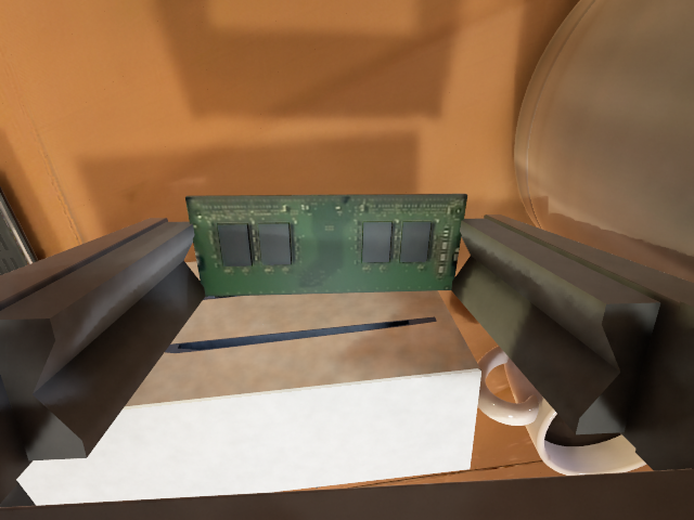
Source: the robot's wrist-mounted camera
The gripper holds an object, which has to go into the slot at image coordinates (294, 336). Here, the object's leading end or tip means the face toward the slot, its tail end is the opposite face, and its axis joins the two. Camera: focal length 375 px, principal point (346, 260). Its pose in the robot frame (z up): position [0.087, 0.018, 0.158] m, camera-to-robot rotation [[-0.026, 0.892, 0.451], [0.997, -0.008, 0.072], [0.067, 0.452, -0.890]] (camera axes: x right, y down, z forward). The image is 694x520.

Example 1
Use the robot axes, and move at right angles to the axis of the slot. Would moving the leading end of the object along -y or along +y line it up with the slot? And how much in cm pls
-y, 1.28 cm

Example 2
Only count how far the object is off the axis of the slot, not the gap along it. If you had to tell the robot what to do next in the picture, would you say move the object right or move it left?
I'd say move it left.

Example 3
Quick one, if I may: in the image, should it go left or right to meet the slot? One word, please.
left

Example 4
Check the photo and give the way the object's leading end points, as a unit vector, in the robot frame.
[1.00, 0.01, 0.02]

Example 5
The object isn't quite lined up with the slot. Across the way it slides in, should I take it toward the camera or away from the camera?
away

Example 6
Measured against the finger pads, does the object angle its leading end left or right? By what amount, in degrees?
0.0°

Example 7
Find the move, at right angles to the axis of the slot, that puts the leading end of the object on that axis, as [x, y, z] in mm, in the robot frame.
[1.3, -12.8, -4.5]

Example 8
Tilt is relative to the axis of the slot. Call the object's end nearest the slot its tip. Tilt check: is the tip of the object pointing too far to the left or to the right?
left

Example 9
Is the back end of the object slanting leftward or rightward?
It slants rightward.
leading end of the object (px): (330, 293)
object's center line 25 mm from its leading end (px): (330, 208)
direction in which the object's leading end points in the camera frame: [-0.01, 0.90, 0.44]
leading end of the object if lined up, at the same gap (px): (286, 289)
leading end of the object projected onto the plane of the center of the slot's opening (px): (336, 341)
